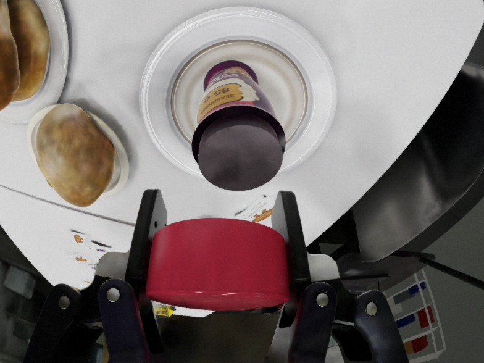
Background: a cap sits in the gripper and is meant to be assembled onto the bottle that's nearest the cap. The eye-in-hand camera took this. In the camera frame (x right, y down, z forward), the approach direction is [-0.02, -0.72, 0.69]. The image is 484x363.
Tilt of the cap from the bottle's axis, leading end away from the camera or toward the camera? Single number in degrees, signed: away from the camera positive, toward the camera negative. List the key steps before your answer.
If it were straight, the cap would be seen about 62° from end-on
It's seen about 69° from end-on
Its back end leans 69 - 62 = 7° away from the camera, so its leading end points toward the camera
Answer: -7

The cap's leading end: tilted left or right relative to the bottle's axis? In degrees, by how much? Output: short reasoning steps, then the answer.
Leading end at x=218, y=248
20 mm back along its center line: x=217, y=300
If it were straight, that would be at x=219, y=299
The difference has a component of 2.3 px left
At about 2.93 px/mm, that's 2.3 / 2.93 = 0.8 mm
Its back end leans asin(0.8 / 20) = 2° that way, so its leading end points right
Answer: 2 degrees right

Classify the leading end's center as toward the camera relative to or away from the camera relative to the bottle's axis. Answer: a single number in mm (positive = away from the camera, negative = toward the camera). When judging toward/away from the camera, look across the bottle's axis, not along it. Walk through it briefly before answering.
Leading end at x=218, y=248, bottle at x=240, y=162
Gap along the axis ≈ 43.6 mm
Pushed straight on, it lands at x=218, y=170
Its miss has a component of 6.8 px away from the camera
Scale that way ≈ 1.51 px/mm
Offset = 6.8 / 1.51 = 4.5 mm
Answer: 4.5
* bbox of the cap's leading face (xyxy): [152, 217, 284, 265]
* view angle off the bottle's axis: 40 degrees
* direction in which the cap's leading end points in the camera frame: [0.01, -0.80, 0.60]
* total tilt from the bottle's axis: 7 degrees
